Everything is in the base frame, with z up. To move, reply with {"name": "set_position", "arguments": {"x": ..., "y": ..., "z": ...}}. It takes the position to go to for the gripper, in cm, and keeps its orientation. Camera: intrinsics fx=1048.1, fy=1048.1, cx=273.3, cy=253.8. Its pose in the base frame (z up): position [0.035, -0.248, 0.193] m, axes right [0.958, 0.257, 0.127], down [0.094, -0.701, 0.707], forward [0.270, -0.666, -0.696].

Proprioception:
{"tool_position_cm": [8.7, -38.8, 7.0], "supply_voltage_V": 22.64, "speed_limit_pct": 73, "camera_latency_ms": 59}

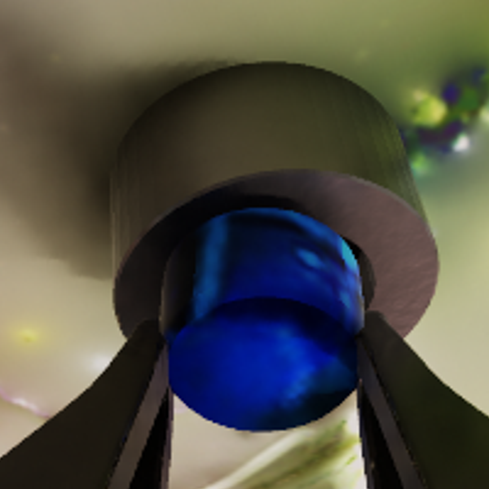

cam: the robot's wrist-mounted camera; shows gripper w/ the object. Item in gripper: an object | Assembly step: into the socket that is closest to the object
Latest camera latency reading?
59 ms
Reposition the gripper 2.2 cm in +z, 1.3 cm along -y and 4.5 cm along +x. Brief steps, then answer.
Now at [8.7, -38.8, 7.0]
Move by [4.5, -1.3, 2.2]
x: 8.7 + 4.5 = 13.2
y: -38.8 - 1.3 = -40.1
z: 7.0 + 2.2 = 9.2
Answer: {"name": "set_position", "arguments": {"x": 13.2, "y": -40.1, "z": 9.2}}
